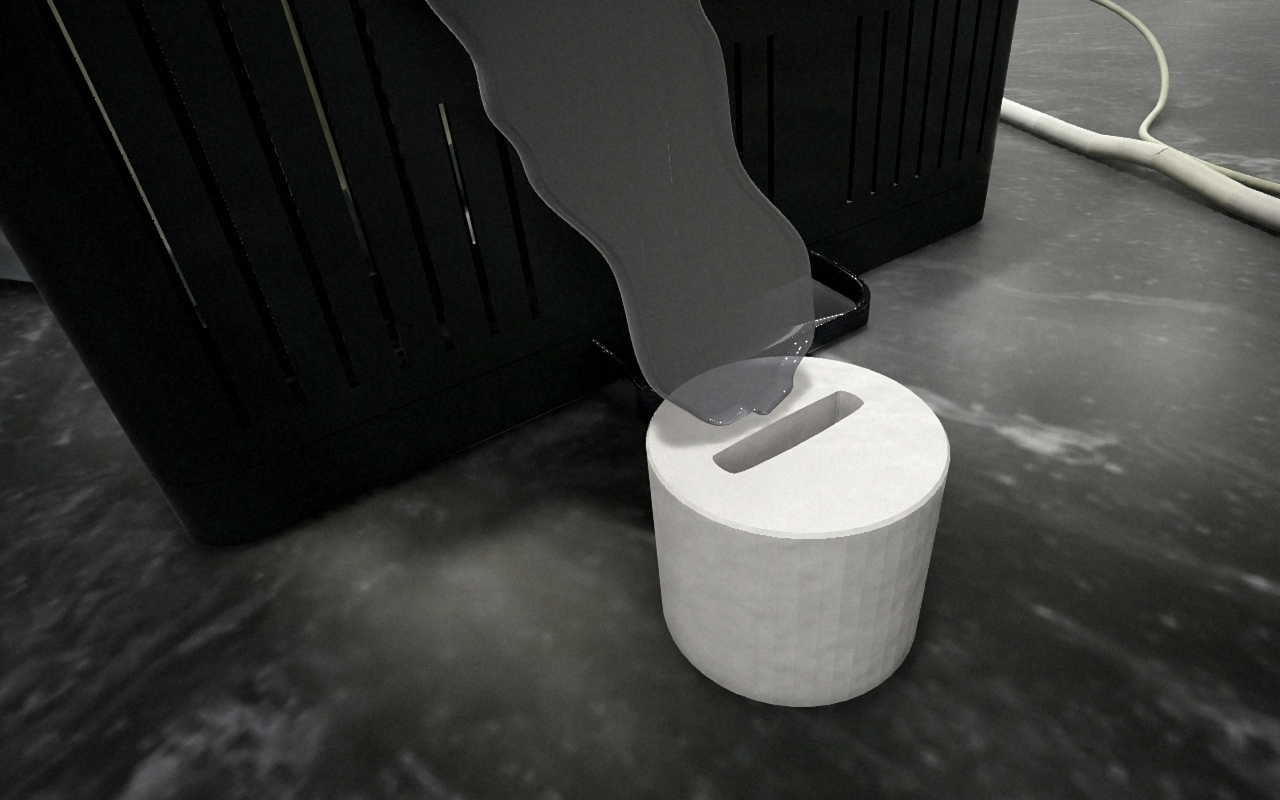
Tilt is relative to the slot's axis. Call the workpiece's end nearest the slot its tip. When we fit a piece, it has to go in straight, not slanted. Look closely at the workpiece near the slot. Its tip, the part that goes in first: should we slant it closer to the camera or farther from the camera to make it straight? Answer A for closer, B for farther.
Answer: A
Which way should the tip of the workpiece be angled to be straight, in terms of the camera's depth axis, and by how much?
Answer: Toward the camera, 14°
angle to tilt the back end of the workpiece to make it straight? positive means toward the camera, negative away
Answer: -14°
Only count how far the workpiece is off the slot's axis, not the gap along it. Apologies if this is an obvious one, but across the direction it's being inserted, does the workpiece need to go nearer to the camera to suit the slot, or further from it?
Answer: nearer
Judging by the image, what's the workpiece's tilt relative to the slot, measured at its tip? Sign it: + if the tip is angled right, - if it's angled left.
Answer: 19°
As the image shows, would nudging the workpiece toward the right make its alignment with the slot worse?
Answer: No
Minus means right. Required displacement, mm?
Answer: -2.5 mm
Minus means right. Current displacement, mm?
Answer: 2.5 mm
